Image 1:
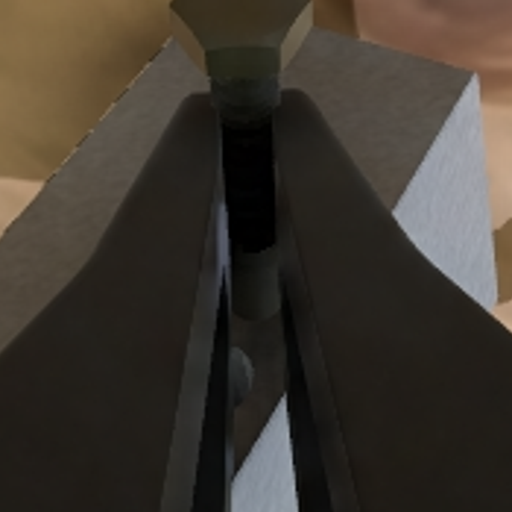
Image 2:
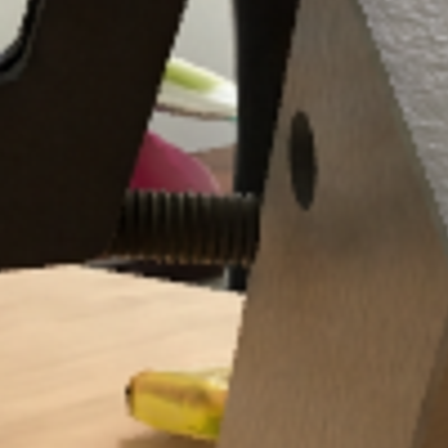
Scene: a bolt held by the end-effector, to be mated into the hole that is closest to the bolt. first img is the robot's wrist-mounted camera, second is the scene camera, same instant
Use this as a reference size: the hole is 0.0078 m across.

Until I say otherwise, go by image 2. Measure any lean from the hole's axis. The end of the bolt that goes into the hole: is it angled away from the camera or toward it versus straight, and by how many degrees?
Toward the camera, 6°
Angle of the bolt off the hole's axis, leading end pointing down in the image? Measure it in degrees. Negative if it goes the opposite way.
7
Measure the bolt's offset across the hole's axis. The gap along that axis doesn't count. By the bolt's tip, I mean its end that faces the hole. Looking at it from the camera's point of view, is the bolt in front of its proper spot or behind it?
behind
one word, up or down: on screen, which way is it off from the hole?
down
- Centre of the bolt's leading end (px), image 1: (255, 296)
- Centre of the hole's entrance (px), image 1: (211, 379)
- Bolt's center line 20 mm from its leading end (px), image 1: (248, 166)
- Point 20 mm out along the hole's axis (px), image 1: (171, 238)
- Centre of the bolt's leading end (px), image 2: (255, 231)
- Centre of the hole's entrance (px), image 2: (302, 160)
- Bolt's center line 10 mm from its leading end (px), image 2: (129, 224)
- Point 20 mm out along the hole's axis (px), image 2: (43, 172)
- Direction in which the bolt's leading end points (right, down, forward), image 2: [0.96, 0.04, 0.28]
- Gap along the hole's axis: 2.6 mm
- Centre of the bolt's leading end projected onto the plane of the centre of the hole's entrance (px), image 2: (286, 229)
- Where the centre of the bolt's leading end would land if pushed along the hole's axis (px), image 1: (259, 313)
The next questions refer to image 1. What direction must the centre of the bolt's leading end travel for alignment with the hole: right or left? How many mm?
Left, 6.1 mm
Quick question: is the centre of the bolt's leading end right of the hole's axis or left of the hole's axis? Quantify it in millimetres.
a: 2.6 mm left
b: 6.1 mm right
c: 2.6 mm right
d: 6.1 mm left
b
